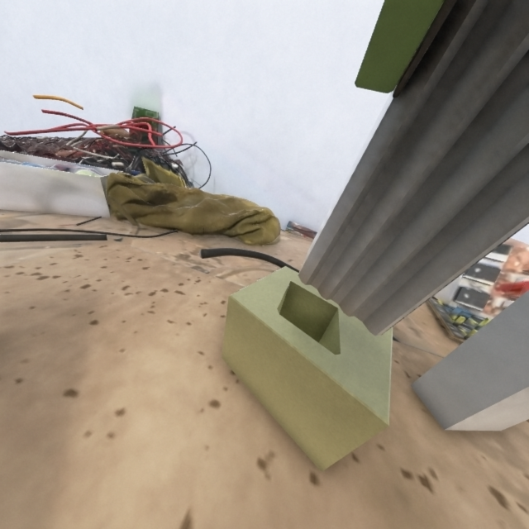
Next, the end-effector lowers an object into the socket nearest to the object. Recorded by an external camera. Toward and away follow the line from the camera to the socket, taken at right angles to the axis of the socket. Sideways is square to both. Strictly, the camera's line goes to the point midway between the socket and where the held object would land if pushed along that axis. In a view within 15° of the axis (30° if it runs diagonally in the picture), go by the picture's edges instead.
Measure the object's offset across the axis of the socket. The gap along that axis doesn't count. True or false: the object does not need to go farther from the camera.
False
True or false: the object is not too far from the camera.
True
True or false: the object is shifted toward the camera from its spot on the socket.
True
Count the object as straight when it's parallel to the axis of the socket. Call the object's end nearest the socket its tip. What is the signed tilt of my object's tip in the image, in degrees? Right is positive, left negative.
-7.9°
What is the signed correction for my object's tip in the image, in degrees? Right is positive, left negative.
7.9°
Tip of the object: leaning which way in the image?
Left
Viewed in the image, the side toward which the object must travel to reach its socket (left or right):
Left
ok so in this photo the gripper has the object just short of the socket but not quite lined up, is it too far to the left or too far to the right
too far to the right
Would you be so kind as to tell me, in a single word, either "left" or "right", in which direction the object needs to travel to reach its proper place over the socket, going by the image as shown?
left
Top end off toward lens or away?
toward
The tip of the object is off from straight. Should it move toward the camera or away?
toward
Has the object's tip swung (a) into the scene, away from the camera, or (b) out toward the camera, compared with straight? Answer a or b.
a
